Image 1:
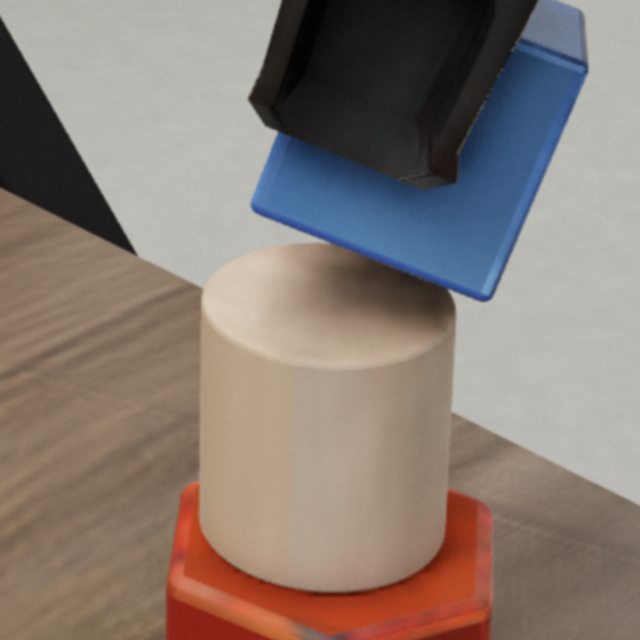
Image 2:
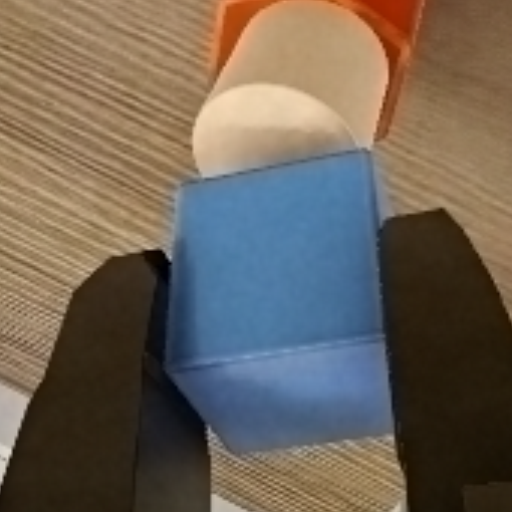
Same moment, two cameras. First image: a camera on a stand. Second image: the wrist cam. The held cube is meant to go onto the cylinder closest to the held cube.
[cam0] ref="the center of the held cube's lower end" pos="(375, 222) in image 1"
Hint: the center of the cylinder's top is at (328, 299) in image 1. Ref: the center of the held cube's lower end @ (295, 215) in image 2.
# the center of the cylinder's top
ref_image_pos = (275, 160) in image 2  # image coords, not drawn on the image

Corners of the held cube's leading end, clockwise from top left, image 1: (272, 145), (494, 231), (490, 308), (246, 212)
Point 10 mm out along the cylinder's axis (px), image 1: (331, 221)
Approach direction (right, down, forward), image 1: [0.03, 0.92, 0.39]
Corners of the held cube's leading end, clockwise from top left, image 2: (174, 181), (369, 143), (407, 248), (232, 277)
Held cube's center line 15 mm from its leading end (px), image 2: (299, 305)
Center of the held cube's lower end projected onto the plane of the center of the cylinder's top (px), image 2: (307, 182)
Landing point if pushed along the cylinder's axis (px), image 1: (372, 285)
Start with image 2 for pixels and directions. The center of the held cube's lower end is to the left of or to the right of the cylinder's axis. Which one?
Right
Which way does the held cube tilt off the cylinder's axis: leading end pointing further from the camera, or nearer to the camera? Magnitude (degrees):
10.0 deg nearer
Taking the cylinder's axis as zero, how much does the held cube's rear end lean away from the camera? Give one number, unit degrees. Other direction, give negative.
10.0
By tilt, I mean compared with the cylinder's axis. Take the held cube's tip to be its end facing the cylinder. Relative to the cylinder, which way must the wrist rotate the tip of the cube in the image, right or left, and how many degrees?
Right, 18.3 degrees
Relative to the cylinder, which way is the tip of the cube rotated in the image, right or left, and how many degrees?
Left, 18.3 degrees
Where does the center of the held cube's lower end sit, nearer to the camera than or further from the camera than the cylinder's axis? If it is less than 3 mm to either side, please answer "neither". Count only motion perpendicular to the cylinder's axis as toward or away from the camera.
neither
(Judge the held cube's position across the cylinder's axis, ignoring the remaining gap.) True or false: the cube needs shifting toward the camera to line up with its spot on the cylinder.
True
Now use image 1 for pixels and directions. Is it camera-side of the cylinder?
No.
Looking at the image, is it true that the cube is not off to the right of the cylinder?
No
